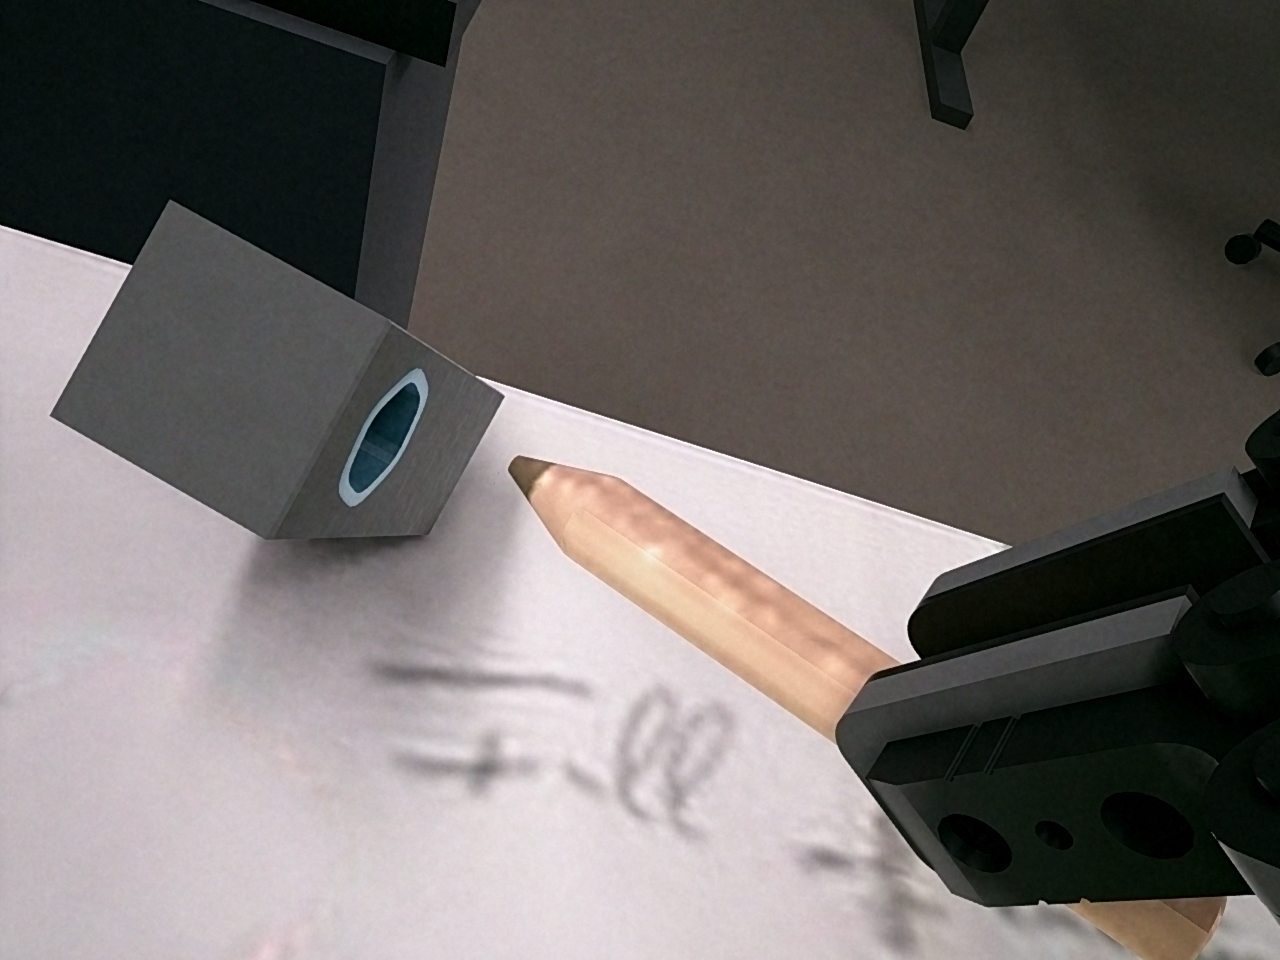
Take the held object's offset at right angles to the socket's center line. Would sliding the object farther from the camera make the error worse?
No

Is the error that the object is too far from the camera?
No

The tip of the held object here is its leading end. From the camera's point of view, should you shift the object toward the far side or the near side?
The far side

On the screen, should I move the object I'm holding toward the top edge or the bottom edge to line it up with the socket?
bottom

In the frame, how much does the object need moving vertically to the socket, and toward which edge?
5 mm, toward the bottom edge

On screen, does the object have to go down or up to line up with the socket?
Down

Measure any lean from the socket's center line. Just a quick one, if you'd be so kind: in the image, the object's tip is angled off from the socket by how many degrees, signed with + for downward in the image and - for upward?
-5.0°

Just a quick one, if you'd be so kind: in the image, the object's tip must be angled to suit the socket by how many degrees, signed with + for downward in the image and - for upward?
+5.0°

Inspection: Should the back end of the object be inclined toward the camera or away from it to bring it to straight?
The back end should be inclined 13.1° away from the camera.

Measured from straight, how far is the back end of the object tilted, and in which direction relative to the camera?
13.1°, toward the camera
